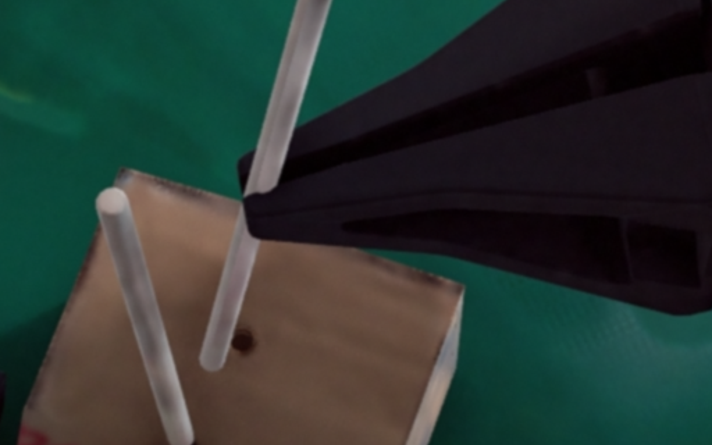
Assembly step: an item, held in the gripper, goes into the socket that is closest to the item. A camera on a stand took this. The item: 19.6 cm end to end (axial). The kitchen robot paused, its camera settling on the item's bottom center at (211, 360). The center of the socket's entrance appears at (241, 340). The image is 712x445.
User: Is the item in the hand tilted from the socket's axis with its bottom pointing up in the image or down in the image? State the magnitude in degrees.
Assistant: 1° down

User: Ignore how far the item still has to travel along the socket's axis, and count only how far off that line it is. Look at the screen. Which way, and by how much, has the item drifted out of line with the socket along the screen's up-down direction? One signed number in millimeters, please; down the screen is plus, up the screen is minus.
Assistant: +7 mm

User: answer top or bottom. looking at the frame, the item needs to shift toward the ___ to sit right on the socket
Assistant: top
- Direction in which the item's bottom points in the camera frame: [-0.03, 0.28, 0.96]
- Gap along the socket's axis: 11 mm
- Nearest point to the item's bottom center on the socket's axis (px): (241, 324)
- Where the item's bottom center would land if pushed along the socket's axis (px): (212, 375)
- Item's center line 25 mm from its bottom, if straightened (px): (210, 325)
